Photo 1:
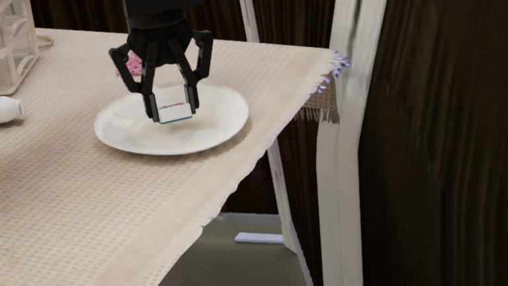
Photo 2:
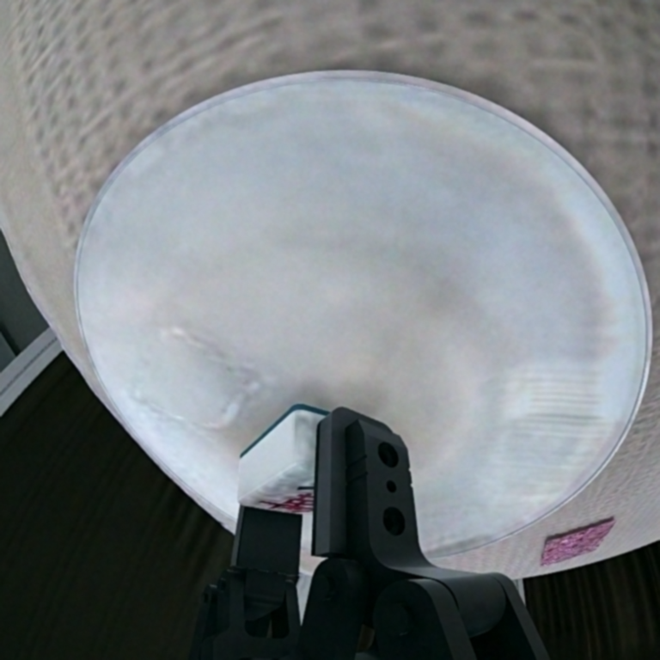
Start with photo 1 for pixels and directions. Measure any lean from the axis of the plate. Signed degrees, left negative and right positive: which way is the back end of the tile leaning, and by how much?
-4°

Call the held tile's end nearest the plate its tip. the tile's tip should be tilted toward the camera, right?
no

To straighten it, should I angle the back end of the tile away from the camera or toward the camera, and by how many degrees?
Toward the camera, 17 degrees

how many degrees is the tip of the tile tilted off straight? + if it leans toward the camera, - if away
+17°

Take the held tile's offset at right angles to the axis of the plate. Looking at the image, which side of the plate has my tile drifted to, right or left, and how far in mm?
Right, 2 mm

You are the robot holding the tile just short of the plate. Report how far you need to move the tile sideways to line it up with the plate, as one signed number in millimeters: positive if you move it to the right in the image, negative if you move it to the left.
-2 mm

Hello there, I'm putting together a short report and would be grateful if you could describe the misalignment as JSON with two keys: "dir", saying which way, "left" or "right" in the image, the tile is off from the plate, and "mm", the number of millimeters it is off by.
{"dir": "right", "mm": 2}
